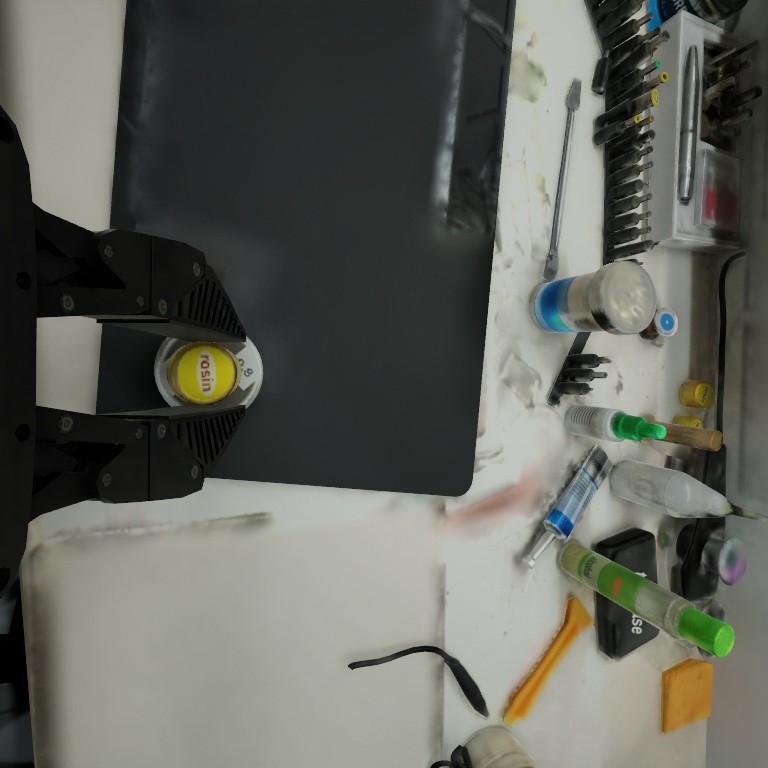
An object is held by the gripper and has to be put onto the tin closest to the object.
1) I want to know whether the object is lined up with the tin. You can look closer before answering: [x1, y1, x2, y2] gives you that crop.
[130, 270, 280, 420]
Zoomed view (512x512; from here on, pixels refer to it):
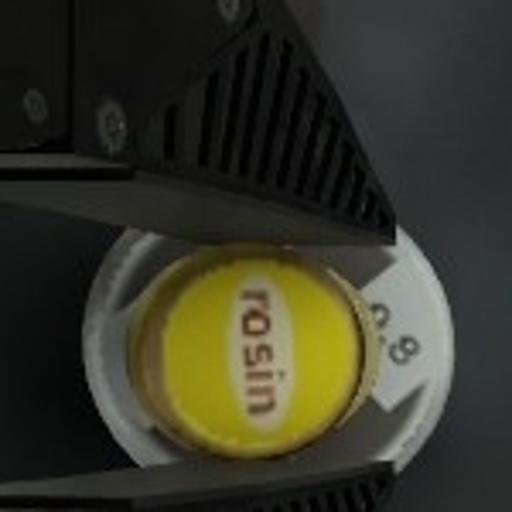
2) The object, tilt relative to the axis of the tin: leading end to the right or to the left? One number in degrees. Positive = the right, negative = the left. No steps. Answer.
-17.3
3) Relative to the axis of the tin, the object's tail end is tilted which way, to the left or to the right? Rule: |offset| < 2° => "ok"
right
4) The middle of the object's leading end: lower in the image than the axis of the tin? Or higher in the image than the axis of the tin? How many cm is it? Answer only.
higher, 0.03 cm
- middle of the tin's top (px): [285, 350]
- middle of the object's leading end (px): [241, 352]
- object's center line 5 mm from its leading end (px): [252, 352]
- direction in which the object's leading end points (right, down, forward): [-0.64, -0.01, 0.77]
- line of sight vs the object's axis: 16.9°
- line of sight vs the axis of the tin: 1.5°
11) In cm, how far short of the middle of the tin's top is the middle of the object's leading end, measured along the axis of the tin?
Hard to tell from nearly end-on: roughly 1.60 to 4.20 cm. A side view would settle it.
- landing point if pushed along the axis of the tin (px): [242, 349]
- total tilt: 17.3°
